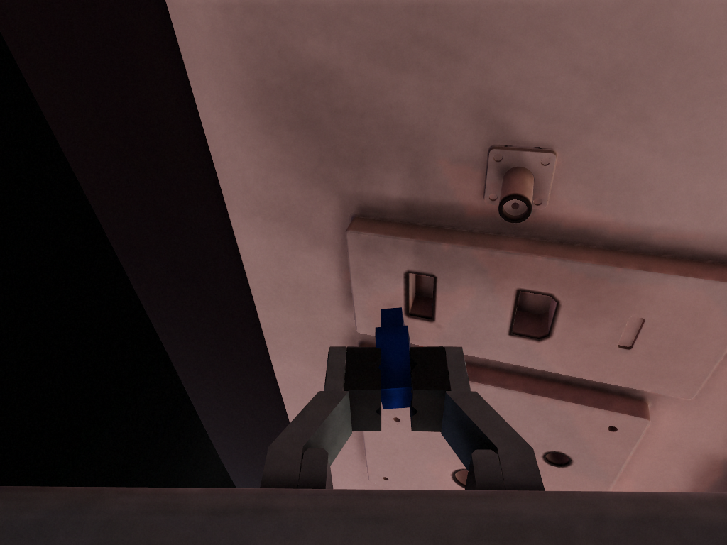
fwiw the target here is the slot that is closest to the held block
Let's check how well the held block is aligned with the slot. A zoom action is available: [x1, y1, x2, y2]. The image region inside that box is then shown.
[280, 200, 530, 450]
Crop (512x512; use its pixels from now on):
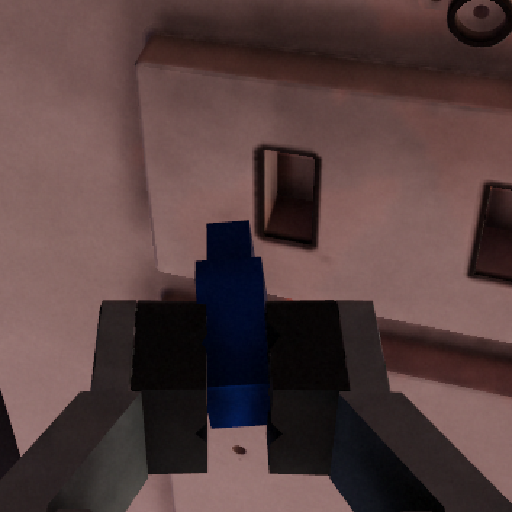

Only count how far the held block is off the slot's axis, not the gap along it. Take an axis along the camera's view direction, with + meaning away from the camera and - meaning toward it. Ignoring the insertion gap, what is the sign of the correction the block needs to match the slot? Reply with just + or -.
+

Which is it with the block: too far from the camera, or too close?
Too close to the camera, 2.2 mm.

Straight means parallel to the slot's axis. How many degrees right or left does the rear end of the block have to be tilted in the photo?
16° left.

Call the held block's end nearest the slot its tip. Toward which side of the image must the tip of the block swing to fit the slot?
Right

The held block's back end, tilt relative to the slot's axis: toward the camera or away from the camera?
Toward

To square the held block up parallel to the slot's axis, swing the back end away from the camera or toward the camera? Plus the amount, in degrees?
Away, 4°

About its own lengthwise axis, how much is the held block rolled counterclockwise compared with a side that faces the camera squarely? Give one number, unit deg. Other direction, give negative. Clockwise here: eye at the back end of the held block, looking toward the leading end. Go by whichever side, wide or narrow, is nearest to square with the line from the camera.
6

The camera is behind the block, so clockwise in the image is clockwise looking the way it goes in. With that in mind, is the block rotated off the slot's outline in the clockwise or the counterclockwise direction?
It's rotated off in the counterclockwise direction.

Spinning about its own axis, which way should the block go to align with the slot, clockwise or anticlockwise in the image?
It should go clockwise.

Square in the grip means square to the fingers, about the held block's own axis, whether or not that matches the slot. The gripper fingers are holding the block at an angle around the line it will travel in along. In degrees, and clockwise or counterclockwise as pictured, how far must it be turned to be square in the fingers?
7 degrees, clockwise

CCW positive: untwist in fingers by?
-7°

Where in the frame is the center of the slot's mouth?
(287, 199)

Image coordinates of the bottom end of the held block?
(235, 261)

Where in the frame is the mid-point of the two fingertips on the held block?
(235, 323)

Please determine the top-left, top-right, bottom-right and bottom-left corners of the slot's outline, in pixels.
(262, 149), (314, 158), (311, 245), (263, 236)

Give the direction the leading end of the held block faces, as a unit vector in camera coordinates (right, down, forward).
[0.02, -0.66, 0.75]

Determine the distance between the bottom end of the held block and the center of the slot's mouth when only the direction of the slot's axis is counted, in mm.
18.6 mm

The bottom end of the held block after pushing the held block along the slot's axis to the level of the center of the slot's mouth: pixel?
(263, 181)
